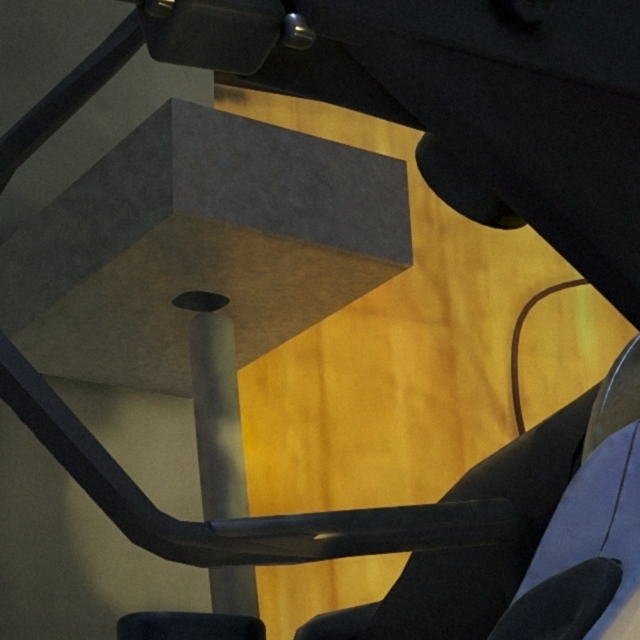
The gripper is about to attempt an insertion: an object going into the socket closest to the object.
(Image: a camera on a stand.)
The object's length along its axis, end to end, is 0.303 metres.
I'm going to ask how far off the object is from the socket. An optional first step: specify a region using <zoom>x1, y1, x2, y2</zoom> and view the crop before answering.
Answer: <zoom>120, 290, 320, 490</zoom>
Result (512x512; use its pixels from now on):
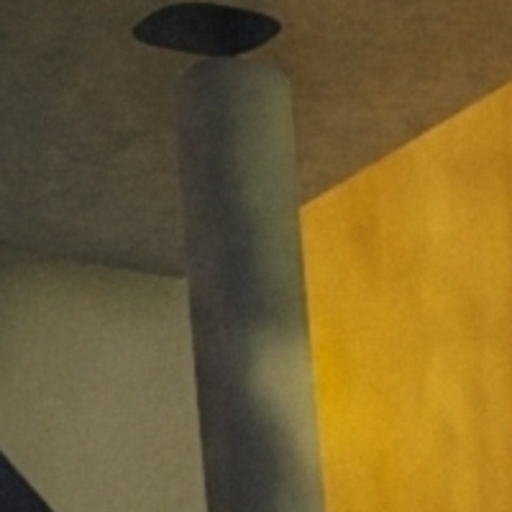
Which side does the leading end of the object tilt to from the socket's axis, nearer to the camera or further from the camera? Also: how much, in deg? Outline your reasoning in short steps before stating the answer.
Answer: If it were straight, the object would be seen about 68° from end-on
It's seen about 61° from end-on
Its back end leans 68 - 61 = 7° nearer to the camera, so its leading end points further from the camera
Final answer: 7 deg further
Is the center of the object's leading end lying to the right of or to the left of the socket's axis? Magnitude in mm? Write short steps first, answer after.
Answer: Leading end at [229, 77], socket at [206, 29]
Gap along the axis ≈ 5.4 mm
Pushed straight in, it lands at [228, 25]
Its miss has a component of 21.9 px to the right
Scale that way ≈ 10.28 px/mm
Offset = 21.9 / 10.28 = 2.1 mm
Final answer: 2.1 mm right
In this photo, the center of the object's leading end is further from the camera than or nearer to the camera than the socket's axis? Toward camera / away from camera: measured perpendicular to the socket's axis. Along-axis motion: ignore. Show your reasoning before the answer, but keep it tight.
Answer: Leading end at [229, 77], socket at [206, 29]
Gap along the axis ≈ 5.4 mm
Pushed straight in, it lands at [228, 25]
Its miss has a component of 4.1 px nearer to the camera
Scale that way ≈ 3.94 px/mm
Offset = 4.1 / 3.94 = 1.0 mm
Final answer: Nearer
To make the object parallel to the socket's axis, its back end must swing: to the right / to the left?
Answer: Left
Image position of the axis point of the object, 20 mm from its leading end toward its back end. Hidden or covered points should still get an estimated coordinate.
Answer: [244, 260]
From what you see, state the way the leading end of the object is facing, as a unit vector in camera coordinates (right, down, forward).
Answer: [-0.10, -0.87, 0.48]
